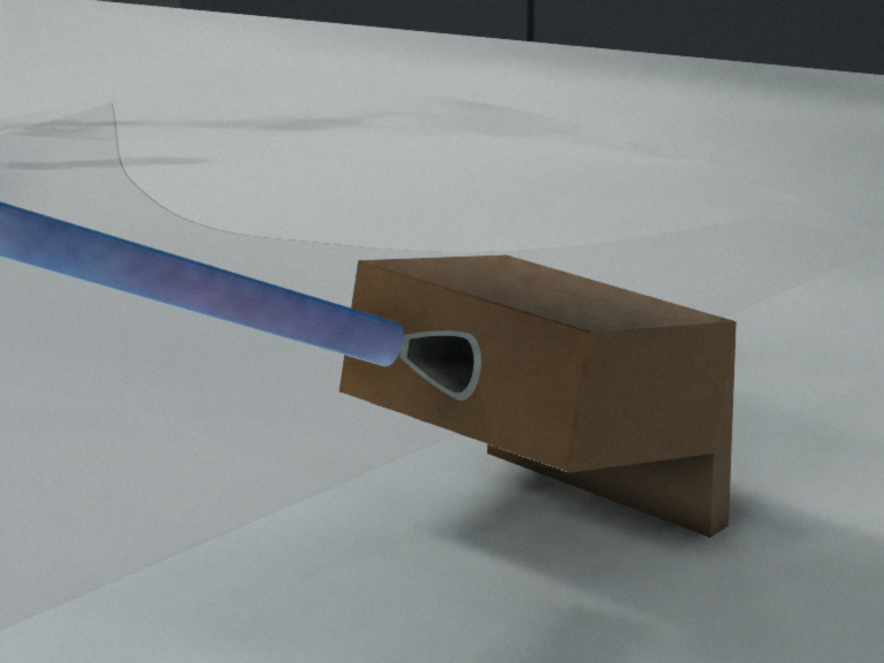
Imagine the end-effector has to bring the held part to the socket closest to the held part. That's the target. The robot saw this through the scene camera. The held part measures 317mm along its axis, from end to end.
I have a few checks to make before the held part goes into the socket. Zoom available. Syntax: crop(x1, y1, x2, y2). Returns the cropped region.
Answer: crop(210, 180, 610, 580)
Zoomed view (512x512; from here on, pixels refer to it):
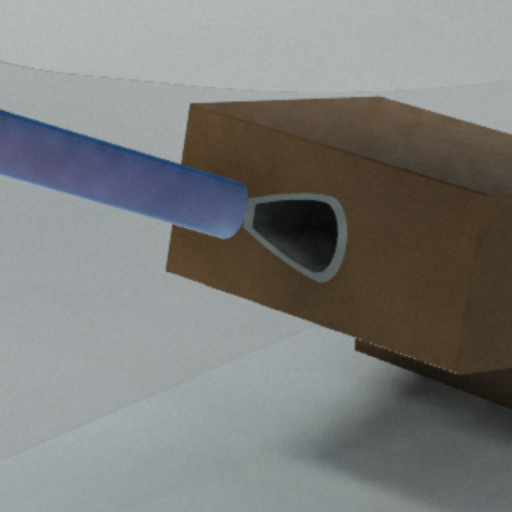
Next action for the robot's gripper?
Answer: Tilt the held part's tail end 15 degrees down in the image, pivoting on its leading end. Move the held part 0.0042 m down in the image and 0.0015 m farther from the camera. Then push it straight in.
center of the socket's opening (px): [295, 229]
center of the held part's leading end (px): [212, 203]
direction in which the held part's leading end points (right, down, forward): [0.68, 0.21, 0.71]
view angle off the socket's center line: 41 degrees
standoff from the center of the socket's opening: 0.0175 m
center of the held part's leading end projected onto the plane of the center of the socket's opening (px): [301, 197]
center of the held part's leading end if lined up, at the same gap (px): [206, 236]
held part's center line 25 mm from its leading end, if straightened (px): [76, 213]
